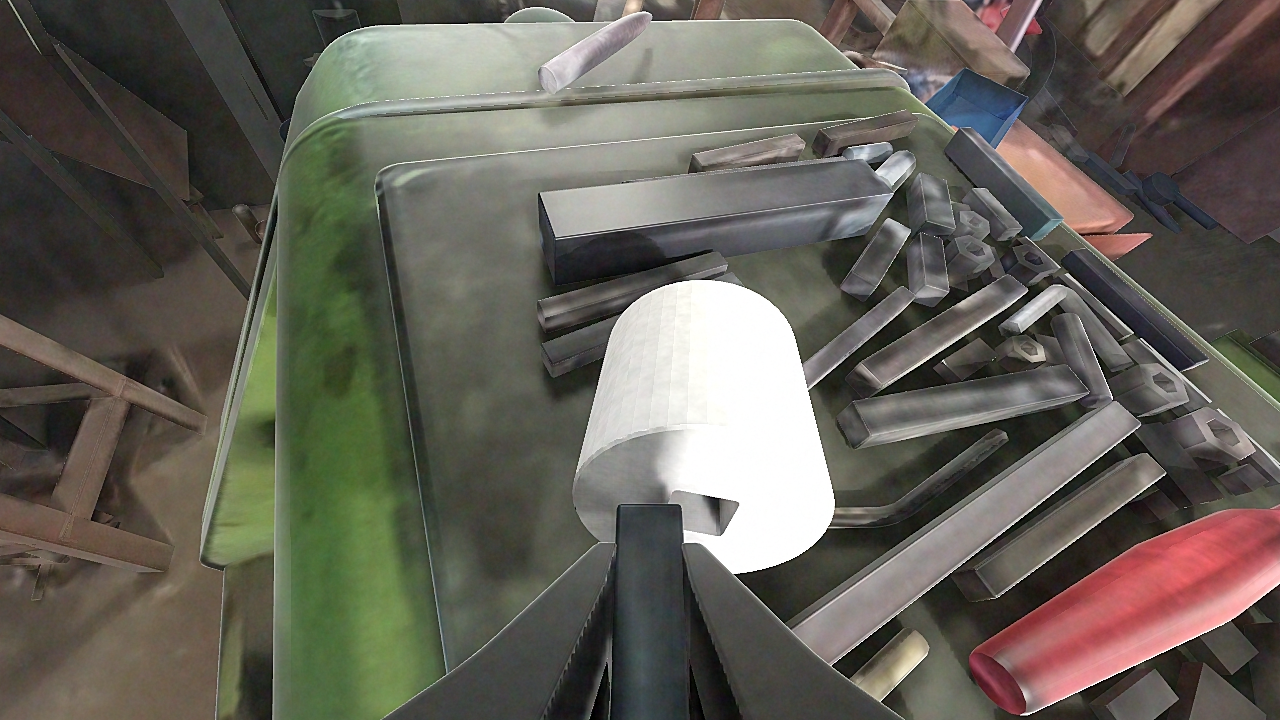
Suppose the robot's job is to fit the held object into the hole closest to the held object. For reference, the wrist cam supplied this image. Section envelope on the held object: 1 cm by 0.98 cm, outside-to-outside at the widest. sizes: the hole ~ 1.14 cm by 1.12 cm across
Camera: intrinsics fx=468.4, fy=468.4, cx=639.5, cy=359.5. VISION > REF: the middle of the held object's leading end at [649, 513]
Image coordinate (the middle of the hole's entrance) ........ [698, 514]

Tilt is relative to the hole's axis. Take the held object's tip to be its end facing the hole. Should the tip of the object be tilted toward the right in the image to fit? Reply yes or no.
yes
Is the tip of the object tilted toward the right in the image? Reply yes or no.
no
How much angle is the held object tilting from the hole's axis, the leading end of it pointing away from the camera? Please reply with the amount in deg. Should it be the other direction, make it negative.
-13
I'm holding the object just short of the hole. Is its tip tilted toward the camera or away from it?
Toward the camera.
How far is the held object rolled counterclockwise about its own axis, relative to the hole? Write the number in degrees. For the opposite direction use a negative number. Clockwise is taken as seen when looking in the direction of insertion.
10
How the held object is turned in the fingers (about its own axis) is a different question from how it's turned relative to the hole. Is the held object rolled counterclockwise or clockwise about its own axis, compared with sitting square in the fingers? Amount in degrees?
clockwise, 1 degree
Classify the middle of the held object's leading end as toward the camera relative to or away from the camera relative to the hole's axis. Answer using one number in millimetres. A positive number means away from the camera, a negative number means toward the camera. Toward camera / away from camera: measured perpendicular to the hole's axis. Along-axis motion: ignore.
-5.2
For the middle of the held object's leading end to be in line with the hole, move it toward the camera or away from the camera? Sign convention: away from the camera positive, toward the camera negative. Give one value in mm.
5.2
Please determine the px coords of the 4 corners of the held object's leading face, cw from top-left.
[616, 501], [682, 501], [679, 523], [619, 523]
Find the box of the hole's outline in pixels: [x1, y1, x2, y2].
[659, 489, 741, 537]
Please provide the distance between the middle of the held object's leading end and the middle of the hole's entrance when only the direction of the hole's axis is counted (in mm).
3.8 mm
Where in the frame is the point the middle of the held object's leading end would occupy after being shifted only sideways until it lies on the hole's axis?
[698, 535]
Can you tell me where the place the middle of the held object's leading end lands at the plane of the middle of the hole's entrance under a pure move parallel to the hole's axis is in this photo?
[651, 492]
